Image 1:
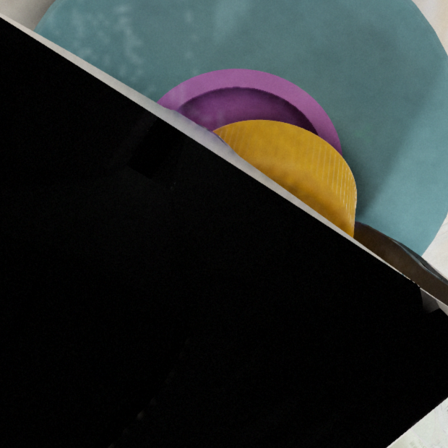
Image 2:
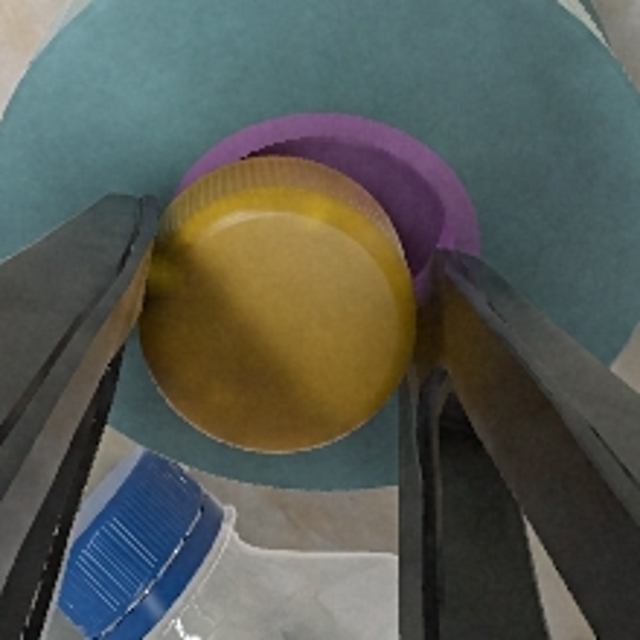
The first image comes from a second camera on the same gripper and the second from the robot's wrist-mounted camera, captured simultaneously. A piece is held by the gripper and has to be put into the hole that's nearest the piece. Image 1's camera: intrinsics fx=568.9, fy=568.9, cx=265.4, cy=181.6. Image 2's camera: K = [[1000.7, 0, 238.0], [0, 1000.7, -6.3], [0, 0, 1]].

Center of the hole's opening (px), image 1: (238, 171)
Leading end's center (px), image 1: (267, 193)
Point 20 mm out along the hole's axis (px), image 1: (236, 231)
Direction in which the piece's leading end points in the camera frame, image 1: [0.14, -0.63, 0.76]
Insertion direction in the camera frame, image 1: [-0.03, -0.45, 0.89]
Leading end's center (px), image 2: (273, 282)
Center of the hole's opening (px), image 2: (319, 250)
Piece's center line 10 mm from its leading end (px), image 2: (278, 323)
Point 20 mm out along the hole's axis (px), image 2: (324, 377)
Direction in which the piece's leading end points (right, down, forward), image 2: [-0.01, -0.14, 0.99]
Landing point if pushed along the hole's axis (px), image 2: (274, 253)
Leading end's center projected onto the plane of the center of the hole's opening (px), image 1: (267, 179)
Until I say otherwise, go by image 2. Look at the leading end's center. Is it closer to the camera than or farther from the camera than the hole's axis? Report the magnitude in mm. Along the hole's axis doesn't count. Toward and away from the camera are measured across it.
Farther, 0.6 mm
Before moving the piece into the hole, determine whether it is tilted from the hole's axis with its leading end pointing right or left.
Left
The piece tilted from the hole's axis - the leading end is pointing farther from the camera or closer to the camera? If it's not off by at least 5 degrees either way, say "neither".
Farther
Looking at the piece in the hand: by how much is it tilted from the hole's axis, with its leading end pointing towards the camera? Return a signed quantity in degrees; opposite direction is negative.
-15
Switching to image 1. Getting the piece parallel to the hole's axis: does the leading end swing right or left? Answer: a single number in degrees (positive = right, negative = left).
-10
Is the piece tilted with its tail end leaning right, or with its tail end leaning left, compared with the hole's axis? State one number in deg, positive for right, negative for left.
-10
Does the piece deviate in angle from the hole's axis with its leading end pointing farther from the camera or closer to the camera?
Closer
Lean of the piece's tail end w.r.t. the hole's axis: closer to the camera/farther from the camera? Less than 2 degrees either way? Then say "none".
Farther
